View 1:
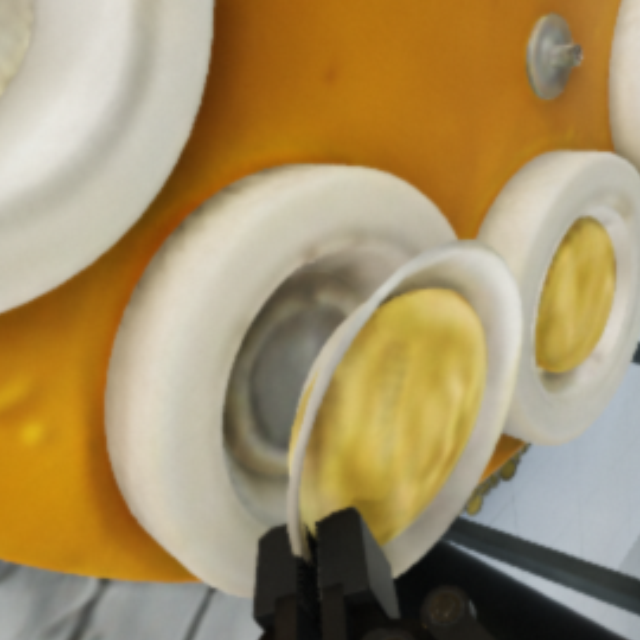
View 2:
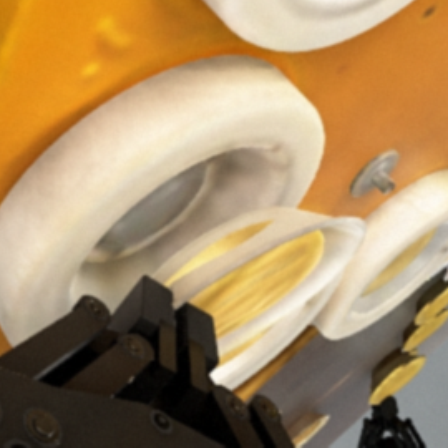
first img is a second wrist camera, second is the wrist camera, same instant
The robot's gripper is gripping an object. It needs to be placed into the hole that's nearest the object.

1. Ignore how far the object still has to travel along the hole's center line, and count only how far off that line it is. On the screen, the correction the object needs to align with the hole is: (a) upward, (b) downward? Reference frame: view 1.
(b) downward

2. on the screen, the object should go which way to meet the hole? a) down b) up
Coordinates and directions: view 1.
a

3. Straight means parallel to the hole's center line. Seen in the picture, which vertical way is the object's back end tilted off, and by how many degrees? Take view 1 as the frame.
Down, 4°

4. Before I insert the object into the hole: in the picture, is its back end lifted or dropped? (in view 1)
Dropped

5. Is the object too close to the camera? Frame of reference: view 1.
Yes.

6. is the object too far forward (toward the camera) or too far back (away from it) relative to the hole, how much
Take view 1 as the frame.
too far forward, 7 mm

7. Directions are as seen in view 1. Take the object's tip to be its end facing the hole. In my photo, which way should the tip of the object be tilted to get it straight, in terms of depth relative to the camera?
Away from the camera
